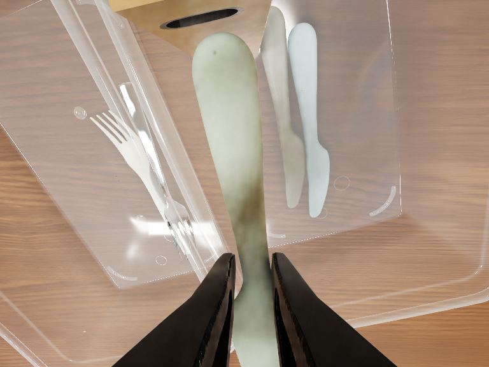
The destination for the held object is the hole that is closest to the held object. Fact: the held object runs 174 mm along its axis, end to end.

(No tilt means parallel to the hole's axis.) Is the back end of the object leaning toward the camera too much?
Yes
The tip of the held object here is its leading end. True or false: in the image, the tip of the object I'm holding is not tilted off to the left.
True
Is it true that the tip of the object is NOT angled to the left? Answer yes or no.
yes
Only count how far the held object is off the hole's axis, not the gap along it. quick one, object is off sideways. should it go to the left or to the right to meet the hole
to the left
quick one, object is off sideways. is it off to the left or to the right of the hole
to the right
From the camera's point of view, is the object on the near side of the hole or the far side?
The far side.
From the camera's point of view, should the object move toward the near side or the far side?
Toward the near side.
